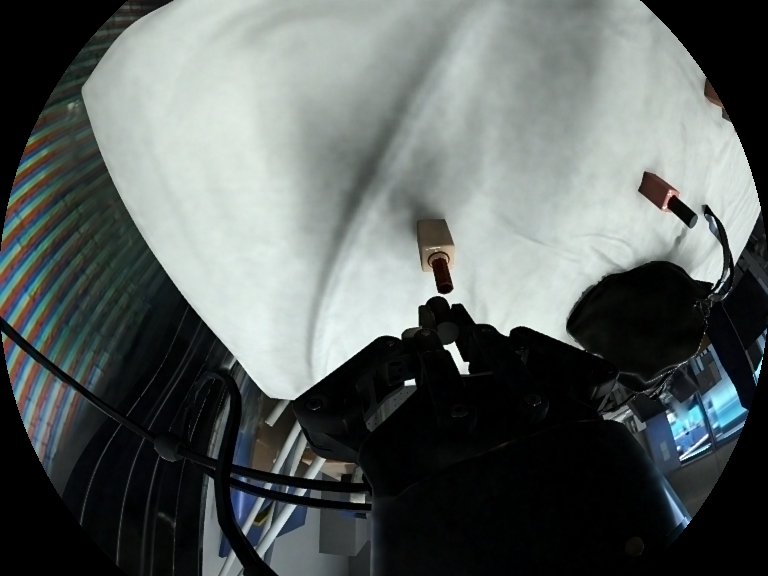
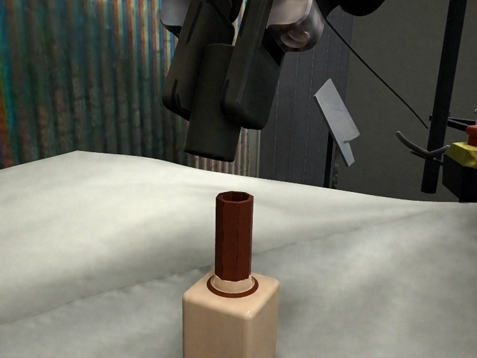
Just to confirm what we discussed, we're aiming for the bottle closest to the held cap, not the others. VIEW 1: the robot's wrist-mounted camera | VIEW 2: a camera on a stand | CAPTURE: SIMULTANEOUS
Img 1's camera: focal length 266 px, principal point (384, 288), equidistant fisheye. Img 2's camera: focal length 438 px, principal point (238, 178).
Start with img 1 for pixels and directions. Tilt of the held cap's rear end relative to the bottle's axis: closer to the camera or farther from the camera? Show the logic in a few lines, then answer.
If it were straight, the held cap would be seen about 50° from end-on
It's seen about 29° from end-on
Its rear end leans 50 - 29 = 21° closer to the camera, so its leading end points farther from the camera
Answer: closer
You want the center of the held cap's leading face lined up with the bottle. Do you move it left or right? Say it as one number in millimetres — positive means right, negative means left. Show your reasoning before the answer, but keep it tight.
Leading end at (436, 306), bottle at (445, 288)
Gap along the axis ≈ 13.4 mm
Pushed straight on, it lands at (434, 292)
Its miss has a component of 11.9 px left
Scale that way ≈ 1.37 px/mm
Offset = 11.9 / 1.37 = 8.7 mm
Answer: 8.7
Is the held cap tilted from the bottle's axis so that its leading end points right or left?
left
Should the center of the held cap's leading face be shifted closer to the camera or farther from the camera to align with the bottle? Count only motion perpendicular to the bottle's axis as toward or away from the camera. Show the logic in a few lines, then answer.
Img 1: leading end at (436, 306), bottle at (445, 288)
Img 2: leading end at (208, 156), bottle at (234, 196)
Let g be the gap along the axis, d the offset away from img 1's camera, and s the offset to the right in img 1
s ≈ -8.7 mm
In img 1 it looks 11.0 mm out along the axis: 0.72 g + 0.69 d + 0.02 s = 11.0
In img 2 it looks 12.8 mm out along the axis: 0.95 g - 0.31 d - 0.09 s = 12.8
Solving: g = 13.4 mm, d = 2.2 mm
Answer: closer
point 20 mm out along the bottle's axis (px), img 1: (450, 309)
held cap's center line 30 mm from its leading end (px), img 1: (444, 329)
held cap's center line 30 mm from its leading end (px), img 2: (227, 67)
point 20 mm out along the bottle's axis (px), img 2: (236, 137)
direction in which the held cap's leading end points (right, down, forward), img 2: [-0.21, 0.98, -0.04]
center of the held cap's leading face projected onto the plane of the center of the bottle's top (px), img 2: (208, 195)
